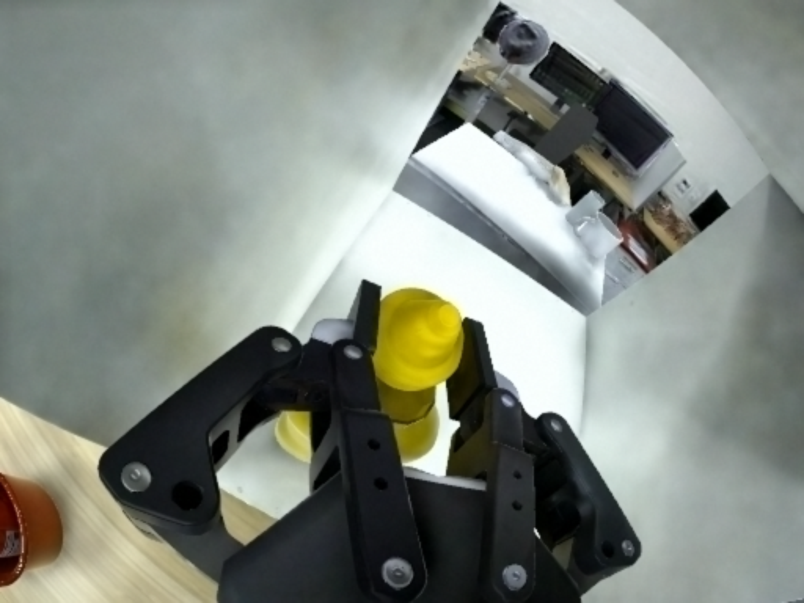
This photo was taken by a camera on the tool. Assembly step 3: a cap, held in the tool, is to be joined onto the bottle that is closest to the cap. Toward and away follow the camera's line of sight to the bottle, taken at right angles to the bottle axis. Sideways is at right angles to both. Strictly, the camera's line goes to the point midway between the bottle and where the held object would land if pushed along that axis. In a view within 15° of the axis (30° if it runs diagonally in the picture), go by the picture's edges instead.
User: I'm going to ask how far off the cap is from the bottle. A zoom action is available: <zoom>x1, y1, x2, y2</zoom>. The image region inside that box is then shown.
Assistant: <zoom>270, 240, 510, 480</zoom>
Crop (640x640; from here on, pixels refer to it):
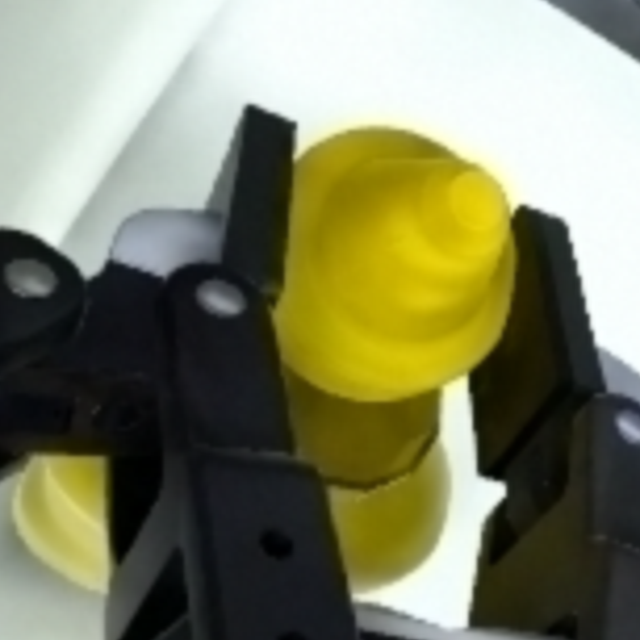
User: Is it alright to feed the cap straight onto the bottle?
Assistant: Not yet. Swing the cap's rear end 5° up in the image and 9° farther from the camera, pivoting on its leading end. Move the cap 11.0 mm down in the image and 8.9 mm closer to the camera. Then guide it straight on.
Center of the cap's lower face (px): (369, 273)
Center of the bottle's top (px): (349, 388)
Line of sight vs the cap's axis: 26°
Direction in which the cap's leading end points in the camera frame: [-0.34, 0.34, 0.88]
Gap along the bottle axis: 11.8 mm
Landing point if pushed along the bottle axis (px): (339, 303)
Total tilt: 10°
